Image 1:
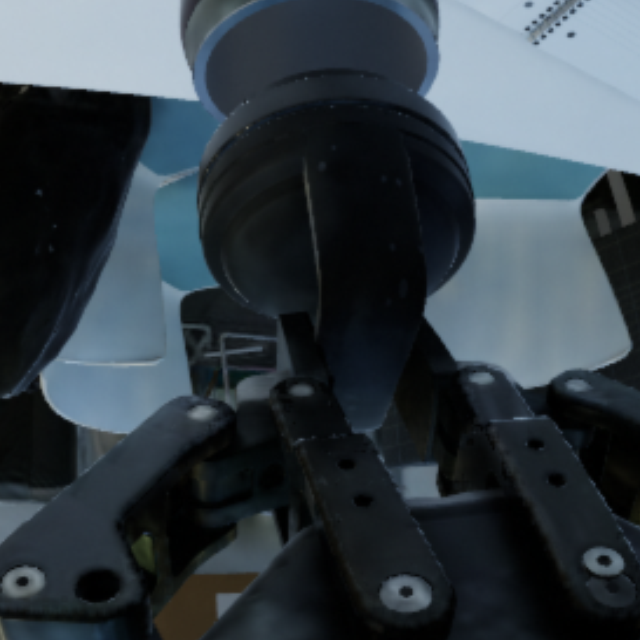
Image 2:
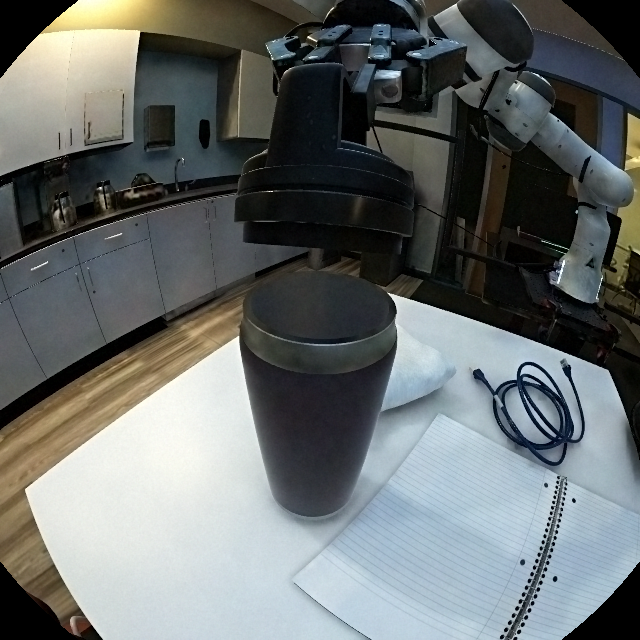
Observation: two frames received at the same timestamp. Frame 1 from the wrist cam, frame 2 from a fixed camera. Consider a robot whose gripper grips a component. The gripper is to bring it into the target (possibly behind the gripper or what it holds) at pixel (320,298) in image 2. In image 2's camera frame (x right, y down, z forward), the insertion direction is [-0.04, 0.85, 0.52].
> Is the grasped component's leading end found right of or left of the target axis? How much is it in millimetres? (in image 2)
left, 0.3 mm

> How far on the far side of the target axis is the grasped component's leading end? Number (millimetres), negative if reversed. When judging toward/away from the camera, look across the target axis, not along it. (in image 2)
-5.5

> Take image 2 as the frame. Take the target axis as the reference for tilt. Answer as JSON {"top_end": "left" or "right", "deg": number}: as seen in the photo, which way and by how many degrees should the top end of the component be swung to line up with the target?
{"top_end": "left", "deg": 2}

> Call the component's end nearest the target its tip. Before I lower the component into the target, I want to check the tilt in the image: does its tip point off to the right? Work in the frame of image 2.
No

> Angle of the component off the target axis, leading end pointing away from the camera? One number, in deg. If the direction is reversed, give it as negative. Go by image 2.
-14

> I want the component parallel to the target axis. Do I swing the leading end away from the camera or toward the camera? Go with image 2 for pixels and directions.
away

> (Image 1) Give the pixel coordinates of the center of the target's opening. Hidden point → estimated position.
[317, 76]

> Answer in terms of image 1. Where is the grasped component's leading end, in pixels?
[329, 164]

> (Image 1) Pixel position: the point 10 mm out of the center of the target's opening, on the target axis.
[320, 101]

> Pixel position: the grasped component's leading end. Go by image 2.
[321, 245]

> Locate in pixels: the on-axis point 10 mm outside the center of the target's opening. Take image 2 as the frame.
[320, 280]

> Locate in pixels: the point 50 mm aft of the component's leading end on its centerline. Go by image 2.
[330, 138]

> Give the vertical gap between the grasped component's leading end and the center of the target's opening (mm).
29.6 mm

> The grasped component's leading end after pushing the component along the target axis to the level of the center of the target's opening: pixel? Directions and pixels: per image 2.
[319, 303]

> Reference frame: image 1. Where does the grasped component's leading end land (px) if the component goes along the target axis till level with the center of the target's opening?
[319, 86]
